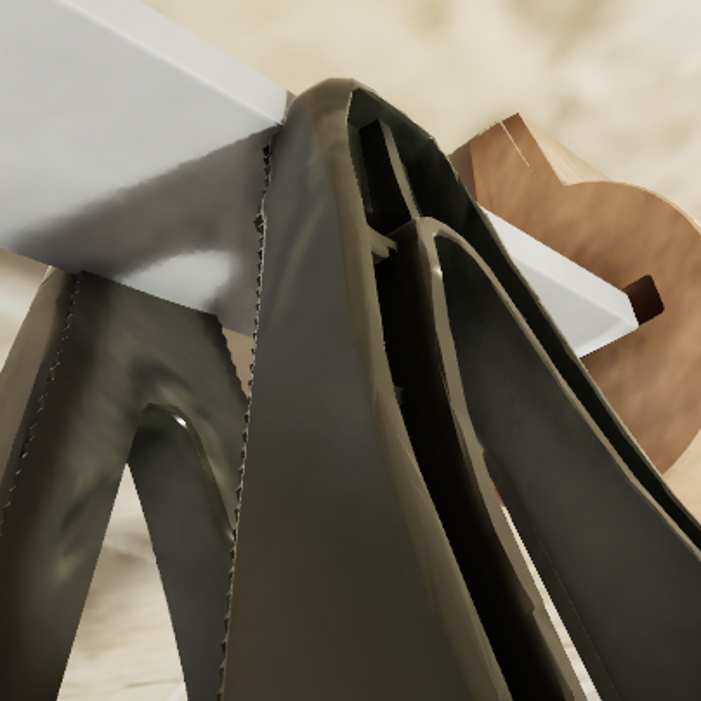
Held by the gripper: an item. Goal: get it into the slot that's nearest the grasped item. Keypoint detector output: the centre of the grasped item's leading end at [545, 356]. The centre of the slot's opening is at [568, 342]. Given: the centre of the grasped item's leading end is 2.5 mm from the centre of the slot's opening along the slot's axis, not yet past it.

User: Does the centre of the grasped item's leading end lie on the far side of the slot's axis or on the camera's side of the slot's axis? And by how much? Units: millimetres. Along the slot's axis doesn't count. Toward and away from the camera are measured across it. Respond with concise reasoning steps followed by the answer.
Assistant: Leading end at [545, 356], slot at [568, 342]
Gap along the axis ≈ 2.5 mm
Pushed straight in, it lands at [556, 361]
Its miss has a component of 2.2 px away from the camera
Scale that way ≈ 7.74 px/mm
Offset = 2.2 / 7.74 = 0.3 mm
Final answer: 0.3 mm to the far side
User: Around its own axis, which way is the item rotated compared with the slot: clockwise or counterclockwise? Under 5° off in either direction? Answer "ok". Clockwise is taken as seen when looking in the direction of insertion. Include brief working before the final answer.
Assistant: Across its leading end, its midline runs from [459, 398] to [635, 311]
Matched to the slot, that would run from [461, 402] to [634, 307]
So it's rolled about 2° clockwise
Final answer: ok
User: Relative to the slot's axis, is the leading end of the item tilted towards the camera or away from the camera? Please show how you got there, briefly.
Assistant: If it were straight, the item would be seen about 34° from end-on
It's seen about 32° from end-on
Its back end leans 34 - 32 = 2° towards the camera, so its leading end points away from the camera
Final answer: away
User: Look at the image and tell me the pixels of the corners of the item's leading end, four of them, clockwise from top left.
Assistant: [455, 381], [629, 293], [641, 328], [464, 416]
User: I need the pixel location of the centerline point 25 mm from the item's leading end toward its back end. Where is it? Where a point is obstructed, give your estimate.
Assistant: [415, 295]
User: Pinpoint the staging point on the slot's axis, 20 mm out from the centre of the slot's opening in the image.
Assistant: [465, 290]
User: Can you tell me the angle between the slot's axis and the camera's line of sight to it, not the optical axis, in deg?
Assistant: 33
